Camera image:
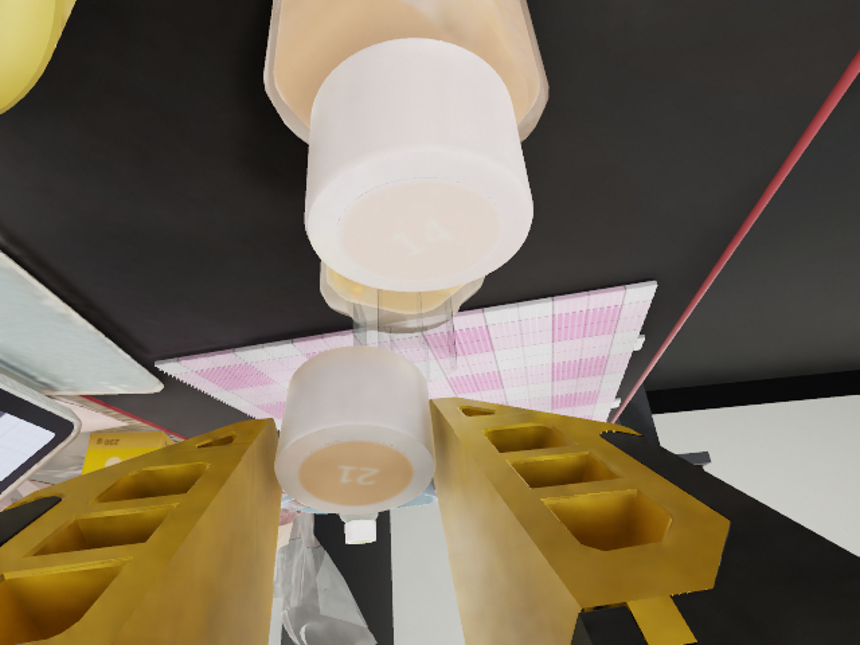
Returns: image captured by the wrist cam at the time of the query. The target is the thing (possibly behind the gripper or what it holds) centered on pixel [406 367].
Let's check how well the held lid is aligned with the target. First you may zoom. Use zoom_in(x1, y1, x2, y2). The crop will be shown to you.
zoom_in(210, 270, 570, 630)
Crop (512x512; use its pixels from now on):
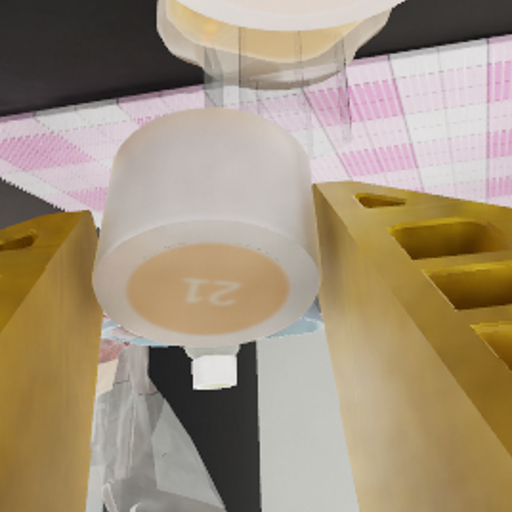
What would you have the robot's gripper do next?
Tilt the held lid's tail end 22 degrees away from the camera, pivoting on its leading end. Shift the held lid 10.1 mm right. Then push it straight on.
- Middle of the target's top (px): (280, 138)
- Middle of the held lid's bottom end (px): (212, 177)
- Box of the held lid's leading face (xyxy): [111, 105, 310, 238]
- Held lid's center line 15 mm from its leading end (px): (209, 266)
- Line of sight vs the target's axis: 68 degrees
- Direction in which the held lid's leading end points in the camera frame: [-0.08, -0.64, 0.76]
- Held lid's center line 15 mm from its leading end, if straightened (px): (213, 284)
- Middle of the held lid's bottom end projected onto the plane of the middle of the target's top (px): (212, 138)
